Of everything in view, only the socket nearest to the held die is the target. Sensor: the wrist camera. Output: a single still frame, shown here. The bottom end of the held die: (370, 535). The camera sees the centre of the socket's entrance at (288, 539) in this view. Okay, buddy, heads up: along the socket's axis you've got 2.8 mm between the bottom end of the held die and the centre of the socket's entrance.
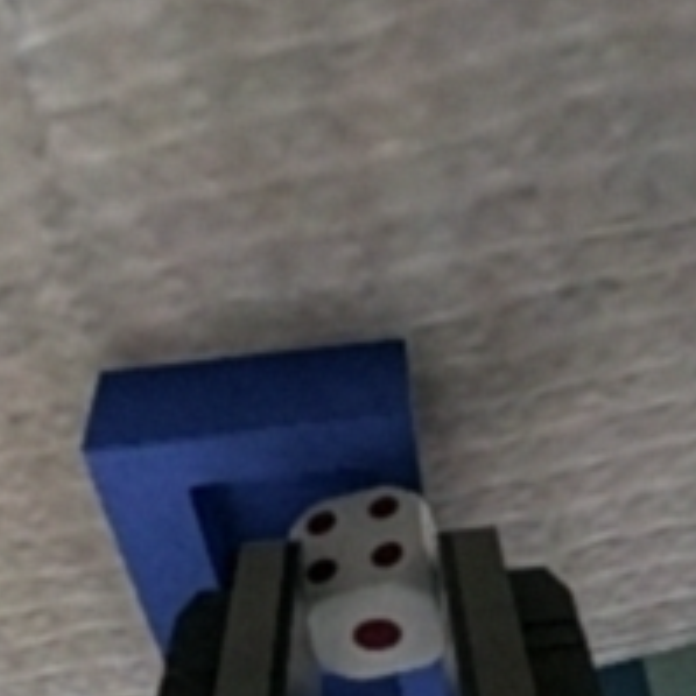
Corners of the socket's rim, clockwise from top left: (186, 486), (362, 467), (383, 586), (223, 602)
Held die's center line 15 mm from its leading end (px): (376, 628)
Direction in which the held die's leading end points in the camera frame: [-0.09, -0.62, 0.78]
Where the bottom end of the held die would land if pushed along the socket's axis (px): (370, 520)
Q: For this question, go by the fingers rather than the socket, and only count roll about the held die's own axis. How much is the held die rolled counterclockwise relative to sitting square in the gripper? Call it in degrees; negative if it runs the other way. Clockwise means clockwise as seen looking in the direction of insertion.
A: 13.0
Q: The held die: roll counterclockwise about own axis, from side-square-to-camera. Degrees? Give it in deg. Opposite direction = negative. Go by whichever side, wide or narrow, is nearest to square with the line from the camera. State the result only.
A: 14.7
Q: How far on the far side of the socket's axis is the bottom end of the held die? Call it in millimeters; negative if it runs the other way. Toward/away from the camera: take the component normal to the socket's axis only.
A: -3.3
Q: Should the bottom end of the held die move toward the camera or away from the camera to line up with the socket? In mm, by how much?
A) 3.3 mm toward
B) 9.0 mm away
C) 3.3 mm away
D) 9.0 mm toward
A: C
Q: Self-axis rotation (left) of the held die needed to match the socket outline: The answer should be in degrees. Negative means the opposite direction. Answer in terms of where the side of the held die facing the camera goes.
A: -10.2
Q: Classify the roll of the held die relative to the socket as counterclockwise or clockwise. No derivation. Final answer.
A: Counterclockwise
